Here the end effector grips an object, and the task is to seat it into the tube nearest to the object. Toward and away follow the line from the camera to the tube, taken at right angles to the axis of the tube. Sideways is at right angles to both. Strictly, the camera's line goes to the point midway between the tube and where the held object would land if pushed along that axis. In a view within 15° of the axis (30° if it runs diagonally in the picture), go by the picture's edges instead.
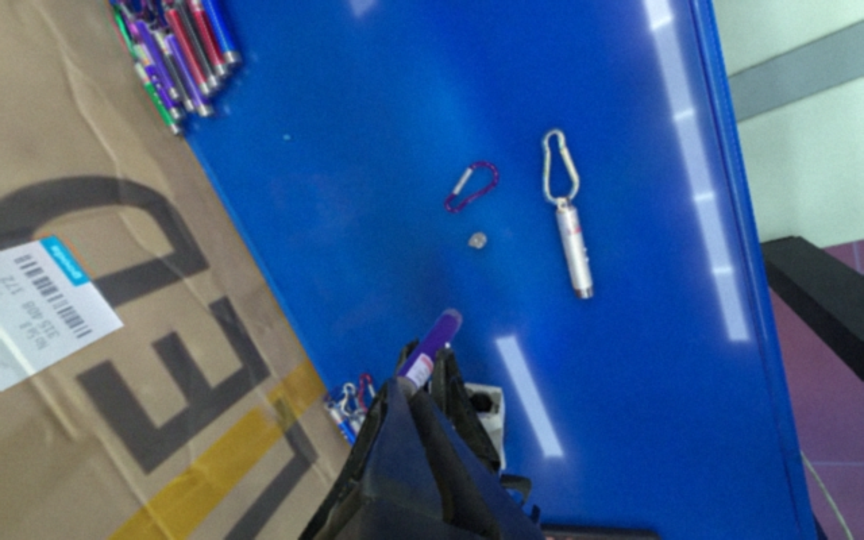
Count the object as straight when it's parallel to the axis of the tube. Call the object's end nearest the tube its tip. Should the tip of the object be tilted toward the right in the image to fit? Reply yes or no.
yes

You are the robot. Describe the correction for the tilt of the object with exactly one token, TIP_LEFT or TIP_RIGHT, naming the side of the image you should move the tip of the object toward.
TIP_RIGHT
